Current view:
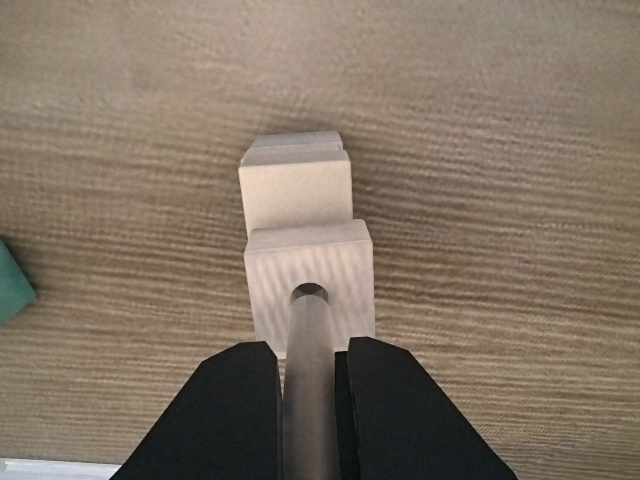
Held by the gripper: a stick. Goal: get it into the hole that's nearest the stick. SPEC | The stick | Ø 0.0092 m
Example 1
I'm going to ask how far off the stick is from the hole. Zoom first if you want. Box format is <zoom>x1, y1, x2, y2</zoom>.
<zoom>170, 190, 390, 410</zoom>
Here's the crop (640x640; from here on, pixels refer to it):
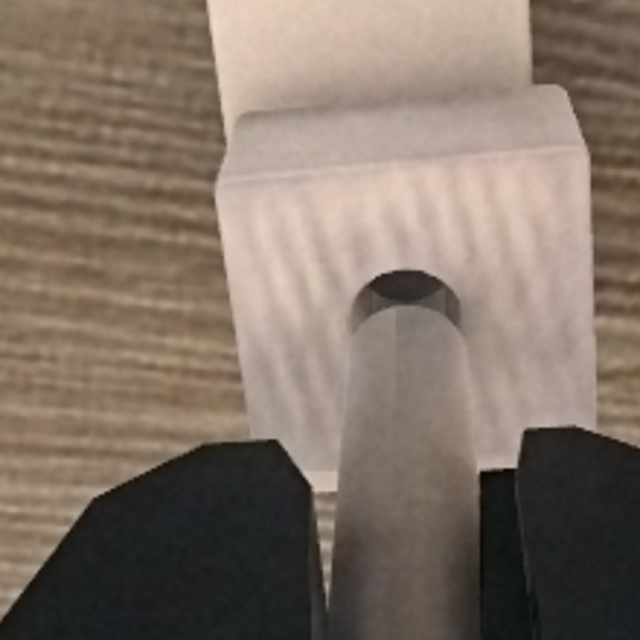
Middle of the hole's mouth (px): [406, 324]
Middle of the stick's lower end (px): [407, 355]
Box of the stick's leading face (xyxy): [347, 303, 467, 406]
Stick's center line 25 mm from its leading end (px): [408, 576]
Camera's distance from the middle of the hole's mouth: 11.1 cm
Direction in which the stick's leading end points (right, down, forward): [-0.02, -0.37, 0.93]
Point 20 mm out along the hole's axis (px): [406, 465]

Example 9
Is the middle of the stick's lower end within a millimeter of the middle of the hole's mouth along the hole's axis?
No
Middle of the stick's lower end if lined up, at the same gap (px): [406, 383]
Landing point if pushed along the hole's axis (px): [407, 298]

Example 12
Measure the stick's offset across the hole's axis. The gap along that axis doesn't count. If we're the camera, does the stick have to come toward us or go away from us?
away from us

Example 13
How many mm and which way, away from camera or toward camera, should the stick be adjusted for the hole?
2.4 mm away from the camera.

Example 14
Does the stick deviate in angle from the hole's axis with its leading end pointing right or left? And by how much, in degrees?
0°

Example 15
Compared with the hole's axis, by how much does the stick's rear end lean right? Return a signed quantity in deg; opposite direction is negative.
0
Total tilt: 0°
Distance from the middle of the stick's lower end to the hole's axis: 2.4 mm
